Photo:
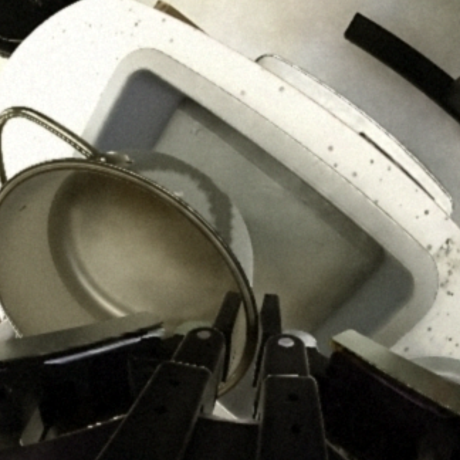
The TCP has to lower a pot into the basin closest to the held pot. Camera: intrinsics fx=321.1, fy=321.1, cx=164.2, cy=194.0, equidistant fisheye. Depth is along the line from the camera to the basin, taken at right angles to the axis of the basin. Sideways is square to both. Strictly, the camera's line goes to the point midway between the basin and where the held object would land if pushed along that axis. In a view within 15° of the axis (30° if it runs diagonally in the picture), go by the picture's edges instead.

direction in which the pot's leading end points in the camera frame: [0.32, -0.31, 0.90]
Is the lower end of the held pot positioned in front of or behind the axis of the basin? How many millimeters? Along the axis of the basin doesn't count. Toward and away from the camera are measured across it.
6.9 mm behind
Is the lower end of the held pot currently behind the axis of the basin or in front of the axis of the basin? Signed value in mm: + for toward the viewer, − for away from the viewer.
-6.9
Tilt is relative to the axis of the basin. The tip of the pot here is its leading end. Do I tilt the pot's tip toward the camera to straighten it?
Yes.
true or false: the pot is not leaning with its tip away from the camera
false
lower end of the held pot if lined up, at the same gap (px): (173, 275)
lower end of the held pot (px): (148, 249)
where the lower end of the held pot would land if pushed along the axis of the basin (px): (174, 237)
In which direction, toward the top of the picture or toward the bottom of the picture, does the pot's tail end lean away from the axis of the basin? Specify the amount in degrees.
15.8° down
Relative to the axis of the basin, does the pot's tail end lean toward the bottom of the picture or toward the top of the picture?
down
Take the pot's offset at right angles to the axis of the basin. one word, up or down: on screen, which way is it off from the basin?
up
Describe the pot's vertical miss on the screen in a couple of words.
Too far up
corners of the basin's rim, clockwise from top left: (135, 60), (425, 286), (246, 428), (52, 232)
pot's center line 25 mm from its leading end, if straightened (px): (120, 261)
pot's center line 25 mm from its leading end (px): (130, 272)
